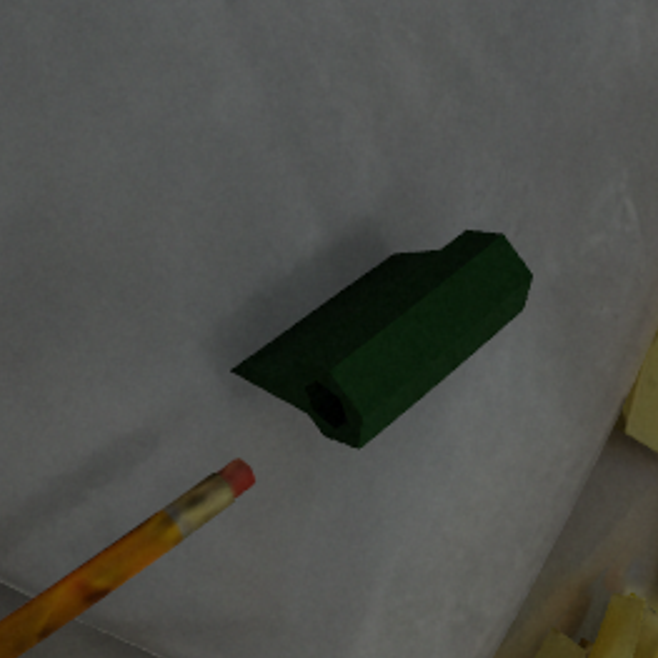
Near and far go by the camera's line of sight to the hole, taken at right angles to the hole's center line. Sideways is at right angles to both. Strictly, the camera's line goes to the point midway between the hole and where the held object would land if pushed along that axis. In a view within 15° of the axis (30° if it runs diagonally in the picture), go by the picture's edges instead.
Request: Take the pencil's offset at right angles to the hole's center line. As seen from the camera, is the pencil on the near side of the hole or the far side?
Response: far
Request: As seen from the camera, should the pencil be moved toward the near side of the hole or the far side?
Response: near
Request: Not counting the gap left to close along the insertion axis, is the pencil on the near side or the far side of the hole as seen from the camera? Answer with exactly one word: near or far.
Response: far
